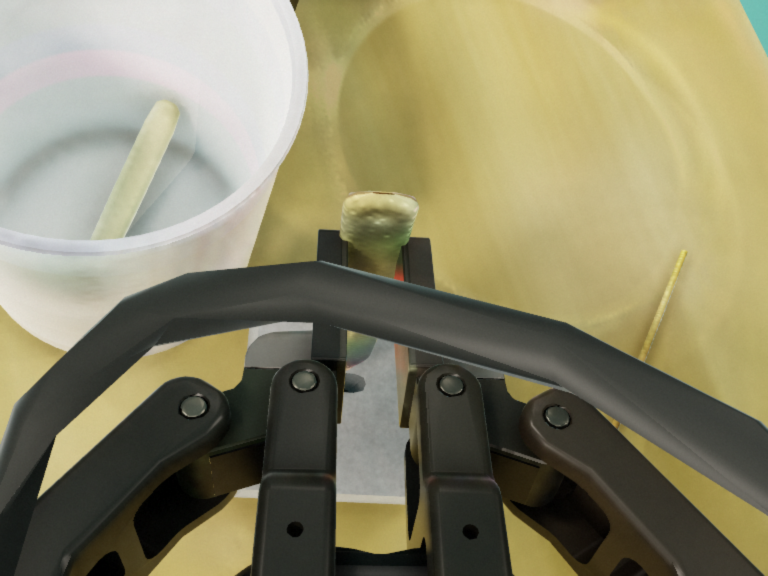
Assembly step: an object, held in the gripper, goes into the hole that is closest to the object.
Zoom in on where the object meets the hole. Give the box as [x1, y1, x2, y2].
[300, 310, 420, 430]
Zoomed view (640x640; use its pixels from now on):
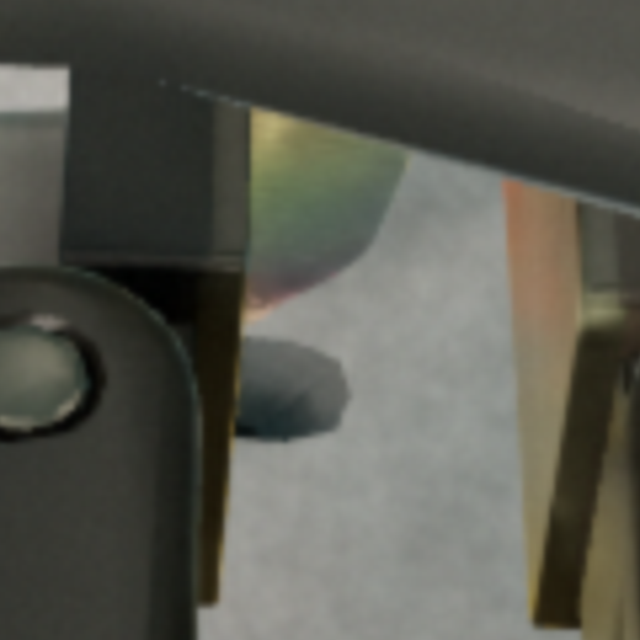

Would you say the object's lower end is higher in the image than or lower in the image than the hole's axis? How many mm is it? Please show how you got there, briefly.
Leading end at (245, 322), hole at (222, 385)
Gap along the axis ≈ 4.5 mm
Pushed straight in, it lands at (231, 336)
Its miss has a component of 50.0 px up in the image
Scale that way ≈ 14.33 px/mm
Offset = 50.0 / 14.33 = 3.5 mm
Answer: Higher, 3.5 mm

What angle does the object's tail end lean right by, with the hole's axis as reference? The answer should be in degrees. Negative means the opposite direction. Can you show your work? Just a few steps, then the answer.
Leading end at (245, 322)
30 mm back along its center line: (274, 196)
If it were straight, that would be at (349, 220)
The difference has a component of 74.2 px left
At about 16.01 px/mm, that's 74.2 / 16.01 = 4.6 mm
Its tail end leans asin(4.6 / 30) = 9° that way, so its leading end points right
Answer: -9

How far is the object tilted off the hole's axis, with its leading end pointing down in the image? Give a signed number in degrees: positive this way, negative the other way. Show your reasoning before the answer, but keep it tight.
Leading end at (245, 322)
30 mm back along its center line: (274, 196)
If it were straight, that would be at (349, 220)
The difference has a component of 20.7 px up in the image
At about 15.97 px/mm, that's 20.7 / 15.97 = 1.3 mm
Its tail end leans asin(1.3 / 30) = 2° that way, so its leading end points down in the image
Answer: 2
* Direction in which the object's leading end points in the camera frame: [-0.11, 0.36, 0.93]
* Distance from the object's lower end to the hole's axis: 3.5 mm
